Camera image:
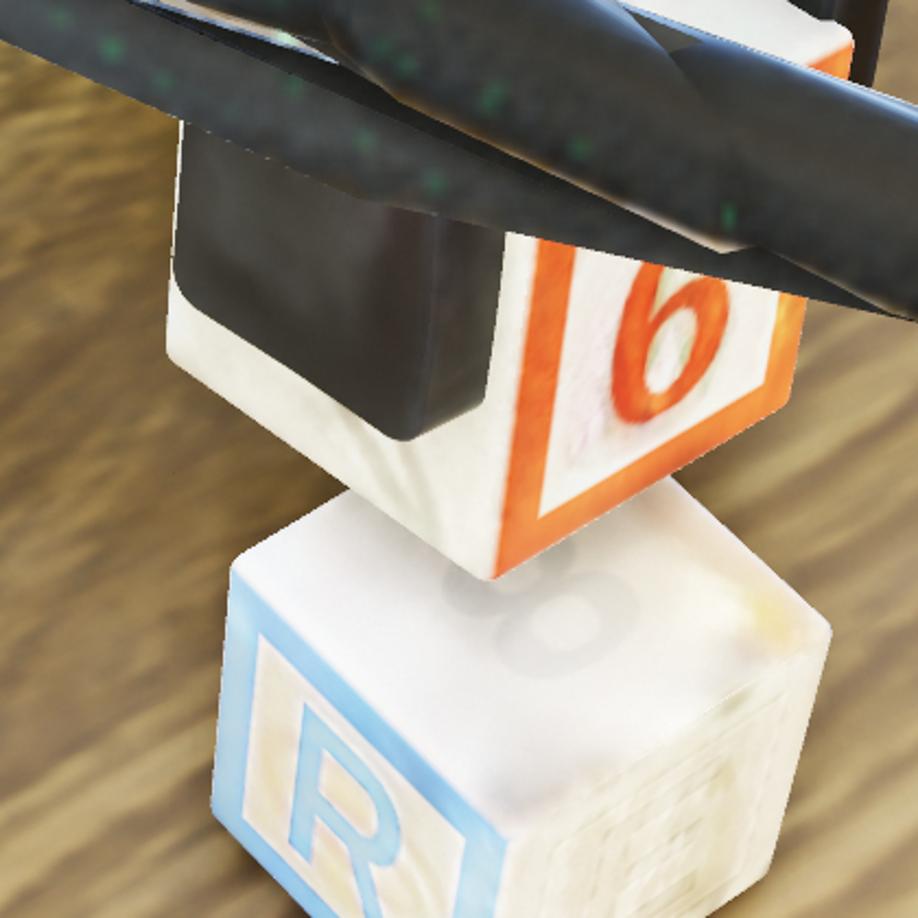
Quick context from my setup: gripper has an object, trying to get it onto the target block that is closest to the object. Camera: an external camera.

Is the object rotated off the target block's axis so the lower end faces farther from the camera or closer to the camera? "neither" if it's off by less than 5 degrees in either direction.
closer
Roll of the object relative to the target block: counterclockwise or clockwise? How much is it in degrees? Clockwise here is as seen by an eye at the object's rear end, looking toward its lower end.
counterclockwise, 3.5 degrees
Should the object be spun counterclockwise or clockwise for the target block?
Clockwise
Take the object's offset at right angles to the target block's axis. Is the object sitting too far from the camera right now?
Yes
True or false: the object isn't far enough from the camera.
False
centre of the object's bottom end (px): (477, 384)
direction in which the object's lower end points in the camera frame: [-0.11, 0.74, 0.67]
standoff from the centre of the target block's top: 6.5 mm
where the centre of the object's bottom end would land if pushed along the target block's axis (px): (470, 448)
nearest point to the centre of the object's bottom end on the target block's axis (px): (542, 527)
